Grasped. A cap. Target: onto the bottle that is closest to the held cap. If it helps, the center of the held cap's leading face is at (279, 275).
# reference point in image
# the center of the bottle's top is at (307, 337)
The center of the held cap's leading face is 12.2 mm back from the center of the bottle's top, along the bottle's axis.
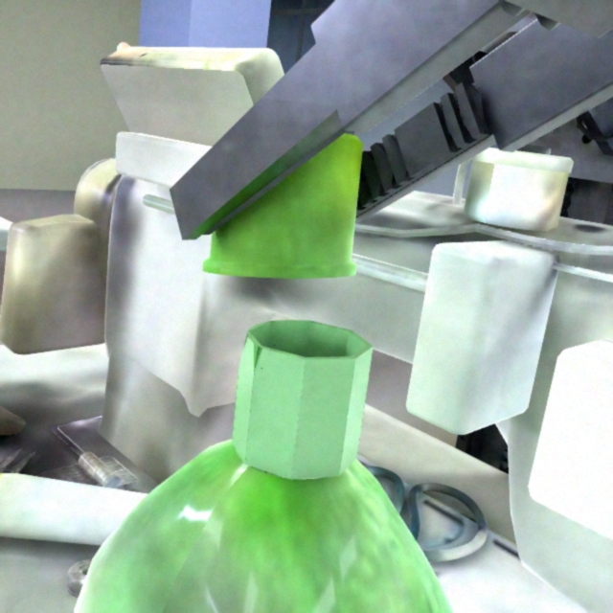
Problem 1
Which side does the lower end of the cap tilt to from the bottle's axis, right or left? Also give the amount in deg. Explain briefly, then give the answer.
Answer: Lower end at (279, 275)
20 mm back along its center line: (280, 191)
If it were straight, that would be at (289, 192)
The difference has a component of 8.6 px left
At about 4.22 px/mm, that's 8.6 / 4.22 = 2.0 mm
Its back end leans asin(2.0 / 20) = 6° that way, so its lower end points right
Answer: 6° right
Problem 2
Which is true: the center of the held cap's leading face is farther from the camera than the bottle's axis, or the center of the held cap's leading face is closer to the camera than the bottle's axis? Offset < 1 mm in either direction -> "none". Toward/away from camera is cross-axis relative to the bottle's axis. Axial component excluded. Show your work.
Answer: Lower end at (279, 275), bottle at (307, 337)
Gap along the axis ≈ 12.2 mm
Pushed straight on, it lands at (273, 323)
Its miss has a component of 10.2 px farther from the camera
Scale that way ≈ 1.19 px/mm
Offset = 10.2 / 1.19 = 8.6 mm
Answer: farther
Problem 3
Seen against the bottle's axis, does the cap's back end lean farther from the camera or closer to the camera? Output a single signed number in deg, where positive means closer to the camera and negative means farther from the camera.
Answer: -6
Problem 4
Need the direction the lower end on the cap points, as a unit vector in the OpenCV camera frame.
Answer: [-0.02, 0.99, 0.15]
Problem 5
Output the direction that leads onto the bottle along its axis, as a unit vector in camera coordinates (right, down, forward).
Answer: [-0.12, 0.96, 0.25]
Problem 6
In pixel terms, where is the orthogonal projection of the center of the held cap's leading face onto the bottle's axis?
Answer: (314, 287)
